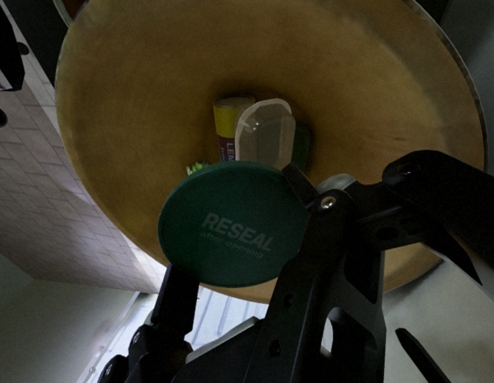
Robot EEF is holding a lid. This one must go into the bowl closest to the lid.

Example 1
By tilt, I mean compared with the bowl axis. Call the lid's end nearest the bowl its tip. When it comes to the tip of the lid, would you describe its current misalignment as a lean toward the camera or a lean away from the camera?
Away

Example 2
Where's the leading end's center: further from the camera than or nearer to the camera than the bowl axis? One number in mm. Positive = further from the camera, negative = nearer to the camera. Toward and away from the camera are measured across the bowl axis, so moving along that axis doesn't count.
-36.1

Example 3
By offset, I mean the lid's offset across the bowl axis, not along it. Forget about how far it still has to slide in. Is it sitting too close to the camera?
Yes

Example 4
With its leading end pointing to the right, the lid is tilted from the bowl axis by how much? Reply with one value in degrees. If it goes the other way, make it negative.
-15

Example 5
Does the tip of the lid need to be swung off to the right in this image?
Yes.
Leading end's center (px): x=237, y=230
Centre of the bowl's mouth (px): x=230, y=213
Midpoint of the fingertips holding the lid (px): x=233, y=215
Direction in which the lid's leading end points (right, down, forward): [-0.06, -0.49, 0.87]
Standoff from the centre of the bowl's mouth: 43.1 mm
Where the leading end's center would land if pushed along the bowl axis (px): x=252, y=187
